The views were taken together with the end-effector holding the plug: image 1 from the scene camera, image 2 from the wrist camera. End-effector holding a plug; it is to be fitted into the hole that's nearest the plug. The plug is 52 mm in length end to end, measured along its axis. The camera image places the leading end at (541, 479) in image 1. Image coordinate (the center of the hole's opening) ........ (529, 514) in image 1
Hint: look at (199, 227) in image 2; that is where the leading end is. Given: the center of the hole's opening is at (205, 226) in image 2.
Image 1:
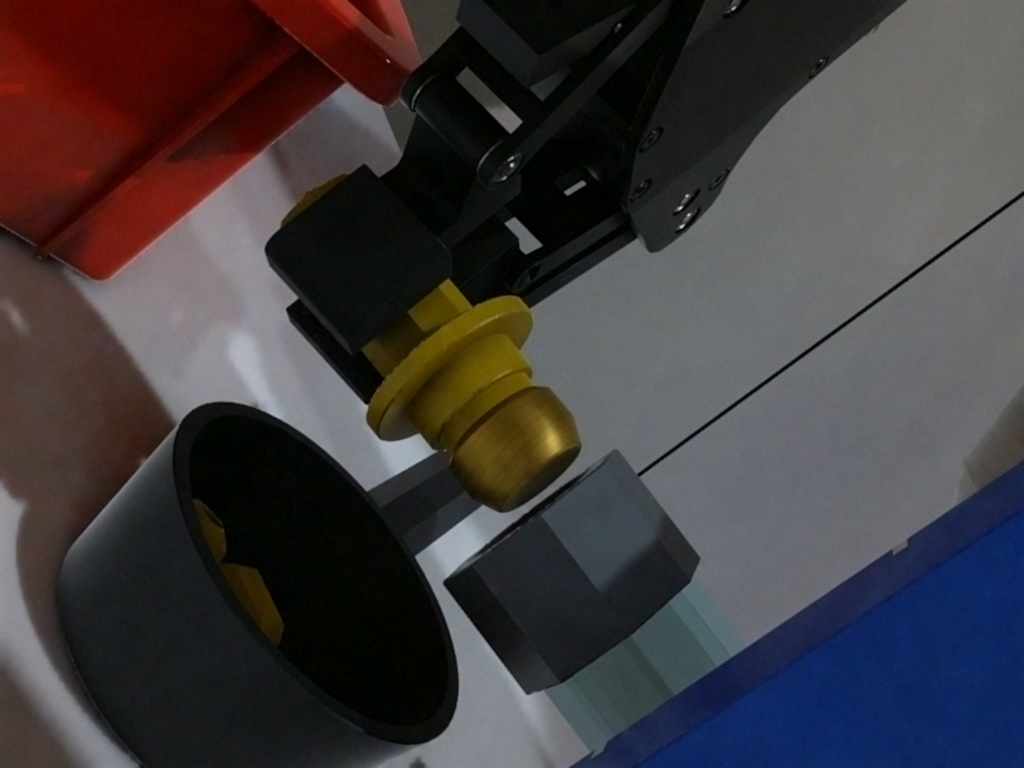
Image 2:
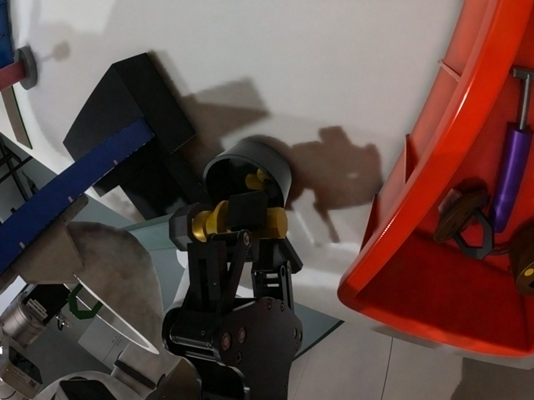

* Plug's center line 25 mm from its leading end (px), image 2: (235, 225)
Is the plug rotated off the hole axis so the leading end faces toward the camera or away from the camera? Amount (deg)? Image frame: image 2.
11.5° toward
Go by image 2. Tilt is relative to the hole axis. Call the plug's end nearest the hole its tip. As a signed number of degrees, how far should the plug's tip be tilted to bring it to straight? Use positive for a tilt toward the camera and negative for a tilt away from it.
-11.5°
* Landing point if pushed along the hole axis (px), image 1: (555, 497)
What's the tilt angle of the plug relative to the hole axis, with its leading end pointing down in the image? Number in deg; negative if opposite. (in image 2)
-6.4
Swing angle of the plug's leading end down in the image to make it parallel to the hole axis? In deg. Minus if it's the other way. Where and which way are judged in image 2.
6.4
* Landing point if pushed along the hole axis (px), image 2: (196, 227)
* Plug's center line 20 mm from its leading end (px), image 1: (453, 372)
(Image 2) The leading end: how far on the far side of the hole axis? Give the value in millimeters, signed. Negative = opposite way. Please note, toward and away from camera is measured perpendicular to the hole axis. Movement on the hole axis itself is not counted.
-7.3
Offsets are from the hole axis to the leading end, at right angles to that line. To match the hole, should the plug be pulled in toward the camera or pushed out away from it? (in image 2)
Pushed out
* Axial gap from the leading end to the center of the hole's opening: 3.1 mm
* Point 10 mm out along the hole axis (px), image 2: (216, 224)
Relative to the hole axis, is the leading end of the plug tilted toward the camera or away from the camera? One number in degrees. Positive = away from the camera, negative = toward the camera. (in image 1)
-13.0
